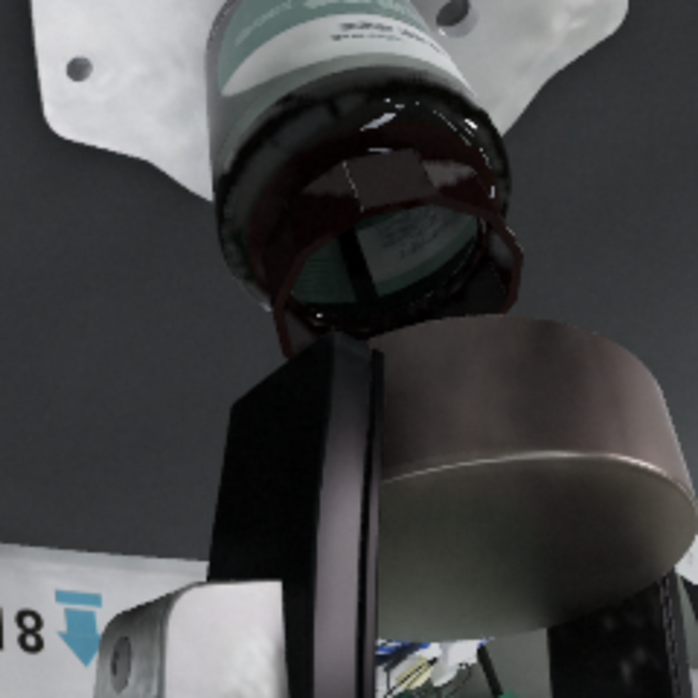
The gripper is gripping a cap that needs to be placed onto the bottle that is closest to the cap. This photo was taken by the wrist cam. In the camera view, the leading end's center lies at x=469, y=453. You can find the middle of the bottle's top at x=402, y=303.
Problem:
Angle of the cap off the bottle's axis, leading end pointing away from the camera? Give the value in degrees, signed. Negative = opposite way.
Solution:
4
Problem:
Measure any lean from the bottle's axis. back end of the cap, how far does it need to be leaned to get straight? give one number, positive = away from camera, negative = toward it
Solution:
+4°
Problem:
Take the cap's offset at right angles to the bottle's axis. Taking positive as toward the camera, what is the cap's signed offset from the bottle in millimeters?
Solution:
+11.9 mm
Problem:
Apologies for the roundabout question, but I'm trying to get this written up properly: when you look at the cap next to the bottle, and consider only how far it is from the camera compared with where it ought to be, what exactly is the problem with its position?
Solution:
It's too close to the camera
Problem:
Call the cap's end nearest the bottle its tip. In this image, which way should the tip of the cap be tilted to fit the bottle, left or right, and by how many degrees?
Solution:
Left, 13 degrees
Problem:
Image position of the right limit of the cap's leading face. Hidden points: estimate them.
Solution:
x=664, y=413
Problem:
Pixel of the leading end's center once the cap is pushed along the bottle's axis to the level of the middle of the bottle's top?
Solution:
x=391, y=257
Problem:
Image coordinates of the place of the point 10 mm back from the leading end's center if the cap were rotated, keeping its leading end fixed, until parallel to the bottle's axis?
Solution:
x=495, y=515
